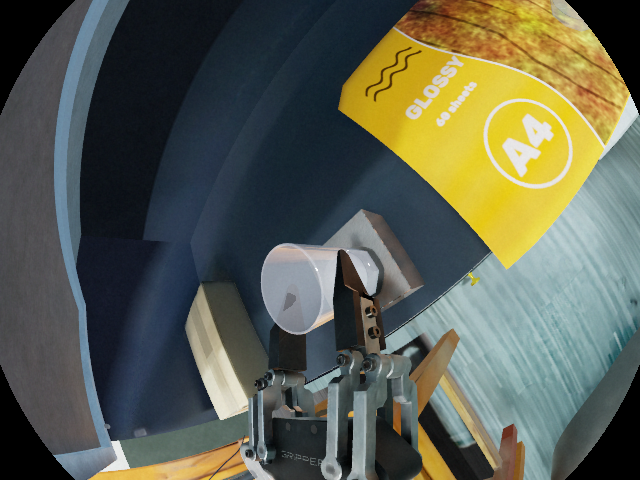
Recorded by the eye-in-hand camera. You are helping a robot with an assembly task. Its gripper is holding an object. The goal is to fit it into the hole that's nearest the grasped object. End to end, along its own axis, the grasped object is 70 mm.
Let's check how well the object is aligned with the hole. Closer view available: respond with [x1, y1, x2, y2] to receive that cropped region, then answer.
[230, 180, 410, 360]
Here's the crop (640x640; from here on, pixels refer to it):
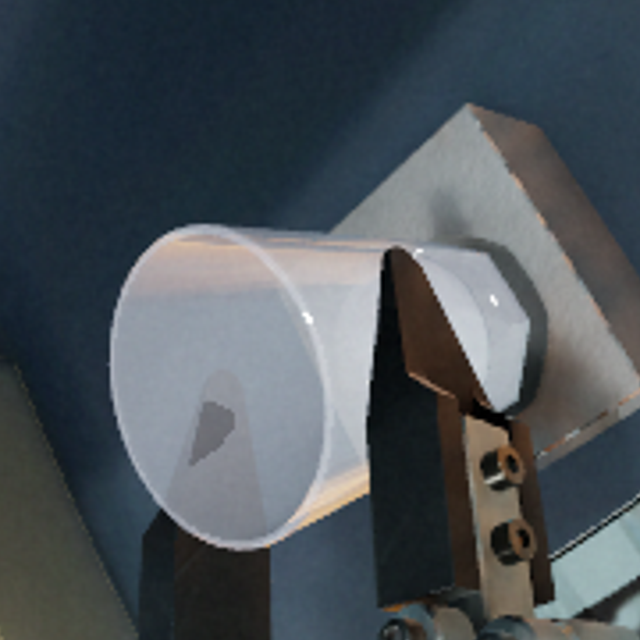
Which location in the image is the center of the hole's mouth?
(455, 336)
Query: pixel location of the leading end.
(447, 337)
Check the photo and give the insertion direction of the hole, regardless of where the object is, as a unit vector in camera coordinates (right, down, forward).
[0.66, 0.06, 0.74]
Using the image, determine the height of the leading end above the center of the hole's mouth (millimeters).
4 mm
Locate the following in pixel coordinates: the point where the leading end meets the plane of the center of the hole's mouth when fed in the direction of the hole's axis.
(456, 336)
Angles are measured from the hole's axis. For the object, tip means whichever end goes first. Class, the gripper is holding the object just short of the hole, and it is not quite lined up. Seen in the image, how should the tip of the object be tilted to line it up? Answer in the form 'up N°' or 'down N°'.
down 4°
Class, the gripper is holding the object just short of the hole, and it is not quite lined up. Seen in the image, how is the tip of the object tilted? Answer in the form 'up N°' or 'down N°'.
up 4°
